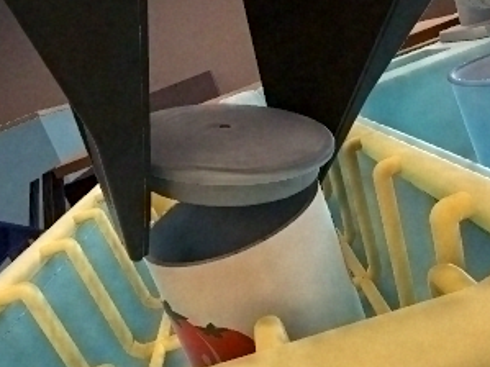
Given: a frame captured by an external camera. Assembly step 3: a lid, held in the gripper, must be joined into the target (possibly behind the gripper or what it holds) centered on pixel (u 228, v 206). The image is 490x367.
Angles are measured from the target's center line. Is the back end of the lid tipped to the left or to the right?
right

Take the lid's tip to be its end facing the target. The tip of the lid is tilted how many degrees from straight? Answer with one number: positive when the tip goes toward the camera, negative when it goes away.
-10°

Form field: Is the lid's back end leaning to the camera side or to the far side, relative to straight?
The back end leans 10° to the camera side.

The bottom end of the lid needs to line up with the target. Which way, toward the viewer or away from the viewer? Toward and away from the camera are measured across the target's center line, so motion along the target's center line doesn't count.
Away

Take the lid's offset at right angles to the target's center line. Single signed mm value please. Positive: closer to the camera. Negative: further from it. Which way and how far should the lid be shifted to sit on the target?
-3.5
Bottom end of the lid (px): (225, 158)
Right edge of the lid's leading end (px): (310, 152)
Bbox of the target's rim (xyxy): [146, 167, 313, 265]
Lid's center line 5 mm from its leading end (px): (225, 137)
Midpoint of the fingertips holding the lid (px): (223, 203)
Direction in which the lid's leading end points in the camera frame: [-0.01, 0.95, 0.30]
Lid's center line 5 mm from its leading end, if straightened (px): (217, 138)
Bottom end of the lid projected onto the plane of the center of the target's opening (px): (244, 206)
